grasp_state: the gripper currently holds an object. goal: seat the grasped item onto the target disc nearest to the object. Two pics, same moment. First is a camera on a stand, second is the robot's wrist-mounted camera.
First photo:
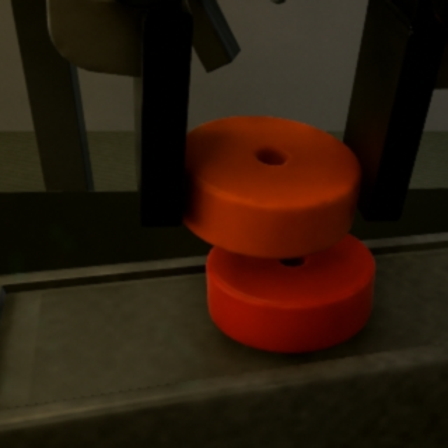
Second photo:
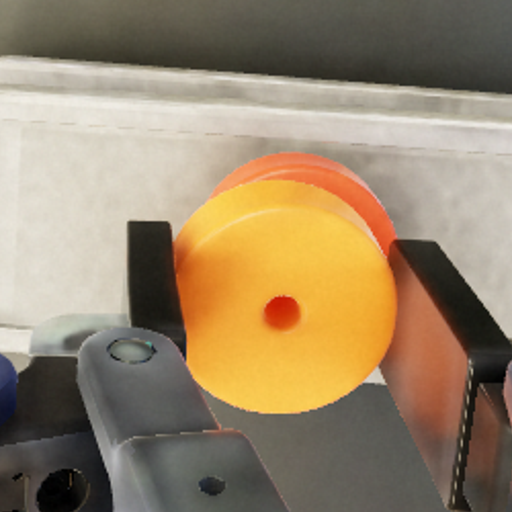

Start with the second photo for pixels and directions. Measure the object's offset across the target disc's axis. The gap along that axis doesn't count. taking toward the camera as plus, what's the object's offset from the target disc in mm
+2 mm
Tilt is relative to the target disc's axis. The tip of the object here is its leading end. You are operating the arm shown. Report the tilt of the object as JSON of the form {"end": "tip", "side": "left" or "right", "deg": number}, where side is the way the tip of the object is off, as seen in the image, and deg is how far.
{"end": "tip", "side": "left", "deg": 2}
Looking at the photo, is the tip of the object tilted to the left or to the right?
To the left.
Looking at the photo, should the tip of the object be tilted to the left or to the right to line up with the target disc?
To the right.
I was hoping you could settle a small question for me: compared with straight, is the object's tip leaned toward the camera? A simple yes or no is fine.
Yes
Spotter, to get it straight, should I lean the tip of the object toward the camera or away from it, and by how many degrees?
Away from the camera, 8°
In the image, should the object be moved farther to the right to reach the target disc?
Yes
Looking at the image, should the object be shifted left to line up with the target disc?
No
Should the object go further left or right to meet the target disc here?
right
